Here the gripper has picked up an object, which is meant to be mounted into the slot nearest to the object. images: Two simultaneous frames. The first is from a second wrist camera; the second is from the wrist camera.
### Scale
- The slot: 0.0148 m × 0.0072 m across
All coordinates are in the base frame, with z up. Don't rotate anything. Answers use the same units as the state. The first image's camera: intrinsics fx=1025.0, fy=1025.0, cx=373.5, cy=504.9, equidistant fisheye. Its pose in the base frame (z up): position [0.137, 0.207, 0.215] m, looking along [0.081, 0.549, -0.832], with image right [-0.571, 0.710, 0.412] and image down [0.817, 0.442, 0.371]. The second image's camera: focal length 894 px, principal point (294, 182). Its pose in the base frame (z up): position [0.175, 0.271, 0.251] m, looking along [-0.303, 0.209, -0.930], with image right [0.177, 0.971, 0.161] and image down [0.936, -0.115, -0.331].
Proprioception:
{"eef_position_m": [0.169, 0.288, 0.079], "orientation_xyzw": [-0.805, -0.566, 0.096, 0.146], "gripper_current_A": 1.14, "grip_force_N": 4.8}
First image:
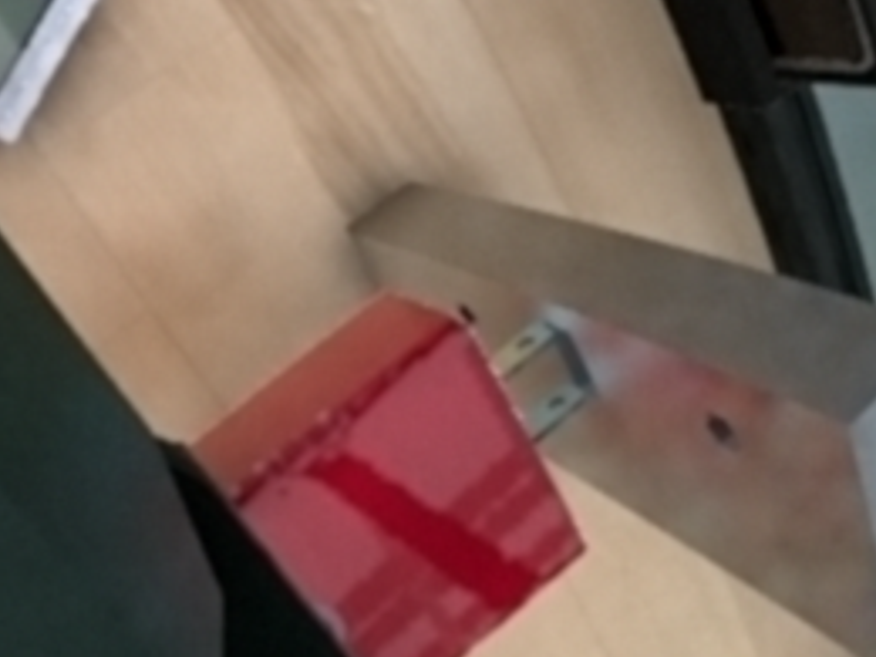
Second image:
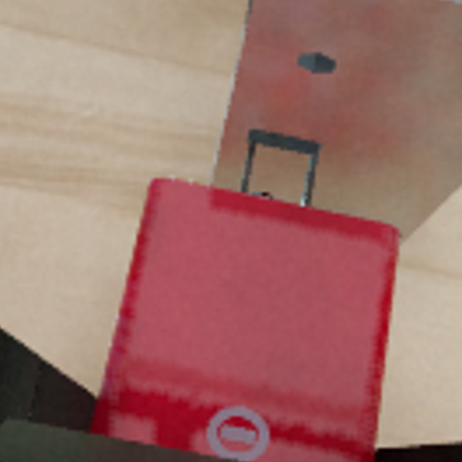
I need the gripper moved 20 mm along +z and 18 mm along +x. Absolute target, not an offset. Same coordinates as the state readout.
[0.187, 0.288, 0.099]
